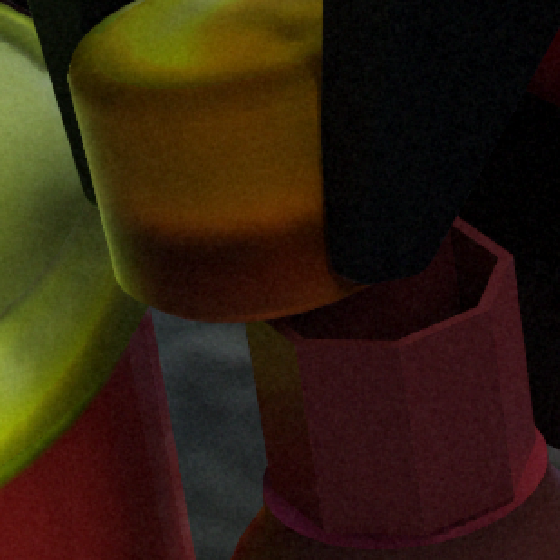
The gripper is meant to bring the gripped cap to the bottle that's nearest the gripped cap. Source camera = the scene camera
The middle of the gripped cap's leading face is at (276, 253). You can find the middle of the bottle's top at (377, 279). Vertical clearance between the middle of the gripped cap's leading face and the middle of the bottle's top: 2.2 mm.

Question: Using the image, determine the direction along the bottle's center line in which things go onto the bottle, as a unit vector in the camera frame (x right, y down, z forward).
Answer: [0.12, 0.83, 0.54]
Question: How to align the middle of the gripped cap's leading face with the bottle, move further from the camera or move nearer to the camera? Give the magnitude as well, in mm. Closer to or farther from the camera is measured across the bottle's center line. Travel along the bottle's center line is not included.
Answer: 4.8 mm nearer
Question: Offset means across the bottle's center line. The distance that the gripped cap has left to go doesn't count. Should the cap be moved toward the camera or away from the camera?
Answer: toward the camera
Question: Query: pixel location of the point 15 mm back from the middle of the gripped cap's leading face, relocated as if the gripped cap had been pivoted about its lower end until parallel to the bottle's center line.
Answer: (257, 129)
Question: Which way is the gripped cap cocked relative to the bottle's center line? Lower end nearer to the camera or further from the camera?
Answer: nearer
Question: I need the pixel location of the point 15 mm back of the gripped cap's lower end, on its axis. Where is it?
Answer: (247, 126)
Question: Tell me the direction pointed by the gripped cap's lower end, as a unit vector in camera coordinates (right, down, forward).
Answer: [0.19, 0.86, 0.48]
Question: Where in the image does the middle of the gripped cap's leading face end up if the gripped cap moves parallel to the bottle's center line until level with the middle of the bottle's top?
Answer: (278, 271)
